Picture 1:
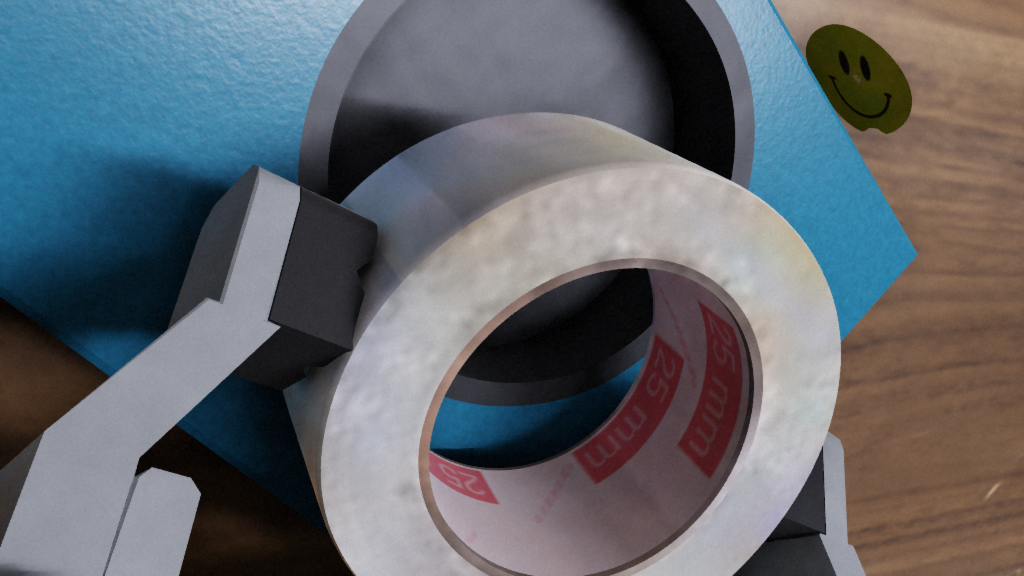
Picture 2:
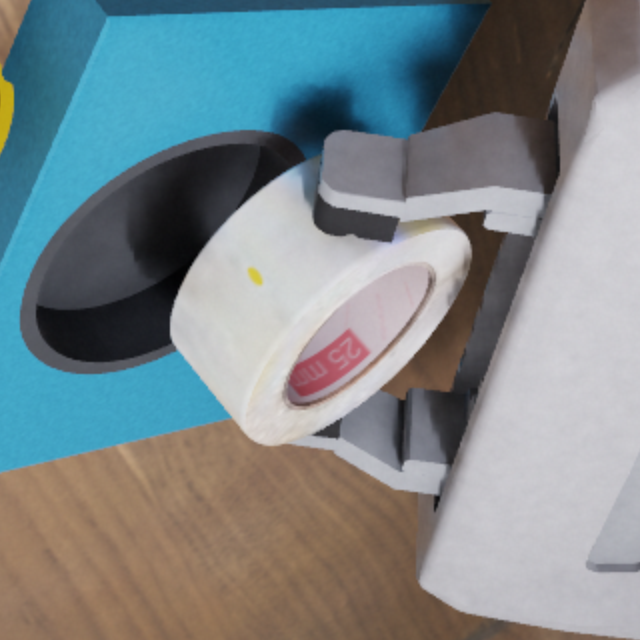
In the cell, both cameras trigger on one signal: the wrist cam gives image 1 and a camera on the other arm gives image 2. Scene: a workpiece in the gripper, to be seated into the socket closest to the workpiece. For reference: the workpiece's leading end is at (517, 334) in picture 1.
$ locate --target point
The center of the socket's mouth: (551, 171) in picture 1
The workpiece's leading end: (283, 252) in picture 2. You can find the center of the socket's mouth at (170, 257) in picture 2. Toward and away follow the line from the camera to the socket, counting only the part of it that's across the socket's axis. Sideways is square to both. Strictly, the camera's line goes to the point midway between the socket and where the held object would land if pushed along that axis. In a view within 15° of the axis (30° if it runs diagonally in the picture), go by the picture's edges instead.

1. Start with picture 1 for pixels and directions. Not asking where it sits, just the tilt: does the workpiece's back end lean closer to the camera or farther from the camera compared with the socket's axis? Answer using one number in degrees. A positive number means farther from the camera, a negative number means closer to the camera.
-3

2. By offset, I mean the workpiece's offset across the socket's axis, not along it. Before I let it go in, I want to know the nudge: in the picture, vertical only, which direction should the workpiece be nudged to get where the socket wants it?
Up

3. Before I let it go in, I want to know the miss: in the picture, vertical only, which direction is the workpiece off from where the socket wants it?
Down
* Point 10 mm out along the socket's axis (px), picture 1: (584, 183)
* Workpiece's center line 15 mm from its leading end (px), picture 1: (557, 381)
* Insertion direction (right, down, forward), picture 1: [-0.44, -0.28, 0.85]
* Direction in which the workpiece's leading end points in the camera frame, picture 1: [-0.34, -0.36, 0.87]
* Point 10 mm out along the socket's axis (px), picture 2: (191, 287)
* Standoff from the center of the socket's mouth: 11.2 mm
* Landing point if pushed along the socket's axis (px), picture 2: (258, 219)
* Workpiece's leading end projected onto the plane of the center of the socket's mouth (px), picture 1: (485, 311)

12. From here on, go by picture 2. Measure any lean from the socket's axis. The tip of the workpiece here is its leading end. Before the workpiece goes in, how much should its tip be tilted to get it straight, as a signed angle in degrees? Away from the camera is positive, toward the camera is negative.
+6°

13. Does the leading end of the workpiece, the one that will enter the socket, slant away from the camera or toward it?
toward
